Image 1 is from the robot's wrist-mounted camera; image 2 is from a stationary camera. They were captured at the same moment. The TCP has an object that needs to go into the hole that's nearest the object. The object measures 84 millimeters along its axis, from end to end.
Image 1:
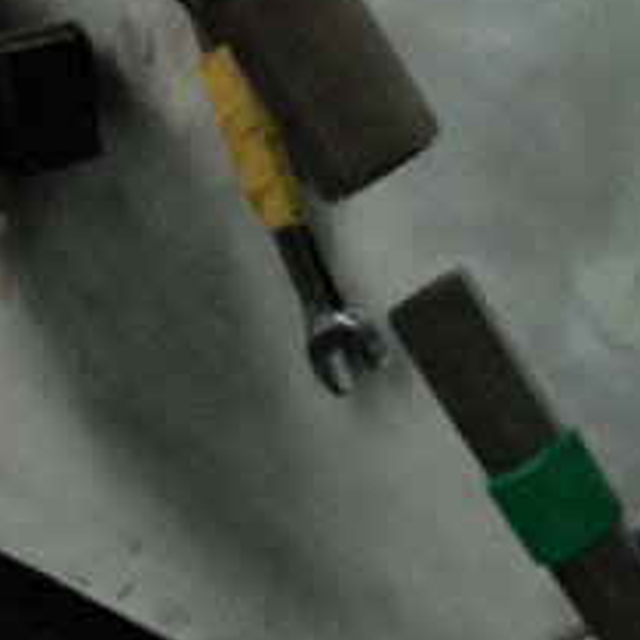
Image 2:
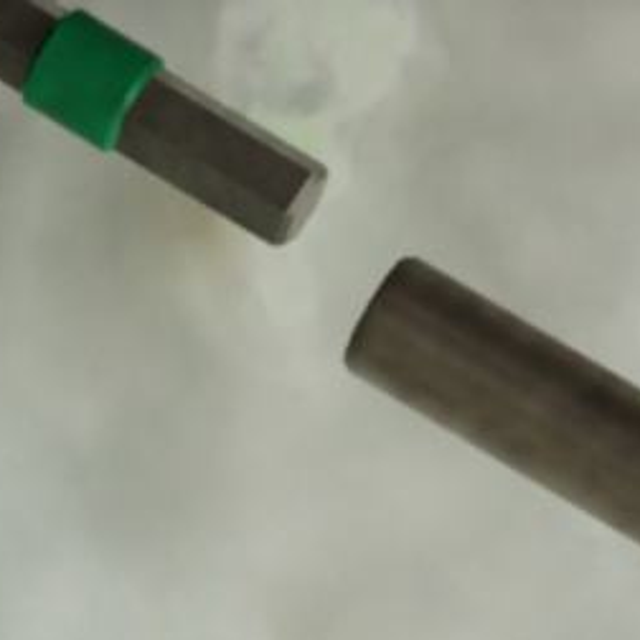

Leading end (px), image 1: (423, 287)
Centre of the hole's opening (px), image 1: (386, 169)
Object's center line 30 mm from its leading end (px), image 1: (590, 550)
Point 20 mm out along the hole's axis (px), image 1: (506, 357)
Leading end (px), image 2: (306, 210)
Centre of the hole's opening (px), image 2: (375, 310)
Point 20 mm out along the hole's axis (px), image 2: (191, 202)
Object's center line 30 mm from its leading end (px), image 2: (35, 46)
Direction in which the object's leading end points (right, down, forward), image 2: [0.85, 0.52, -0.12]
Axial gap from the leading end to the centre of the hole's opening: 10.8 mm
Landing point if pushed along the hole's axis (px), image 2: (405, 268)
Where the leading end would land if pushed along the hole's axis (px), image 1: (361, 190)
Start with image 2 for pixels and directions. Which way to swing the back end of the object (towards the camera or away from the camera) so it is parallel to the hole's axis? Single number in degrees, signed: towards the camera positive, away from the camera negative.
0
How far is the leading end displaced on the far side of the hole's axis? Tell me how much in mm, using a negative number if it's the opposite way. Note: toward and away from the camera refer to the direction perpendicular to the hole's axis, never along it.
+2.9
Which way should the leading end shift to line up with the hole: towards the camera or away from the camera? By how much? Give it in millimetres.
Towards, 2.9 mm
